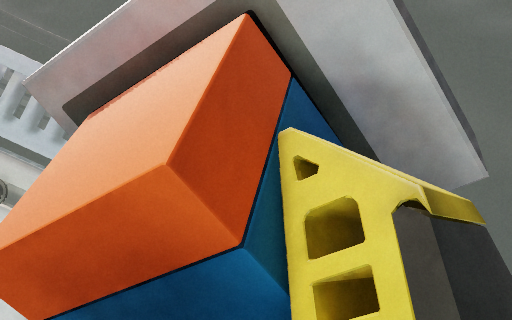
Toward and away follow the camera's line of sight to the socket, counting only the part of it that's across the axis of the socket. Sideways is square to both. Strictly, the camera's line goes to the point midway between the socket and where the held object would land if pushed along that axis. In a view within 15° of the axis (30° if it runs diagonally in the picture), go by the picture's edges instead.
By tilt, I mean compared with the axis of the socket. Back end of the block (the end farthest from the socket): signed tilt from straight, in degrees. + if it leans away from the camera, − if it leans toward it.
5°
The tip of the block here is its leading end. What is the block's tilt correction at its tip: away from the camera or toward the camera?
The tip needs 5° away from the camera.
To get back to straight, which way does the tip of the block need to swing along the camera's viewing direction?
Away from the camera
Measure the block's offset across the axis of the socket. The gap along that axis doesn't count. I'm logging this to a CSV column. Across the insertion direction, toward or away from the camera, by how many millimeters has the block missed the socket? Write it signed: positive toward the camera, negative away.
2.7
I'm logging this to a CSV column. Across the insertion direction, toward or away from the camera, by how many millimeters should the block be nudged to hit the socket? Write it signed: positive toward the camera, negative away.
-2.7
